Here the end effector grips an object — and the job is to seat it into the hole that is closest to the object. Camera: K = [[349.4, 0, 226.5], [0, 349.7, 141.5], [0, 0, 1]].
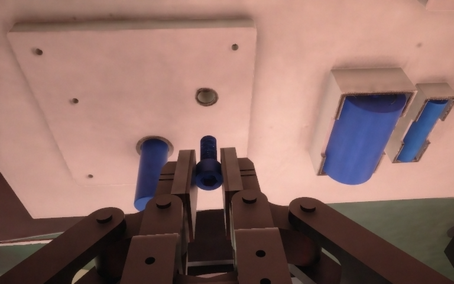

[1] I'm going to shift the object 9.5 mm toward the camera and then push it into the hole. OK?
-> Not yet. Swing the object's back end 7° away from the camera, pivoting on its leading end. Then make that move, and push it straight in.
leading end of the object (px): (208, 141)
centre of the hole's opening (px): (206, 97)
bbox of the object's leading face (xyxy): [200, 134, 216, 147]
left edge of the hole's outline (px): (197, 97)
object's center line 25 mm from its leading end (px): (208, 176)
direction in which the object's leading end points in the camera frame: [-0.05, -0.63, 0.78]
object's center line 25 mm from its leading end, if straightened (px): (210, 180)
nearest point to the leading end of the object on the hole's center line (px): (207, 127)
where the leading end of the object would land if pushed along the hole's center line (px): (206, 110)
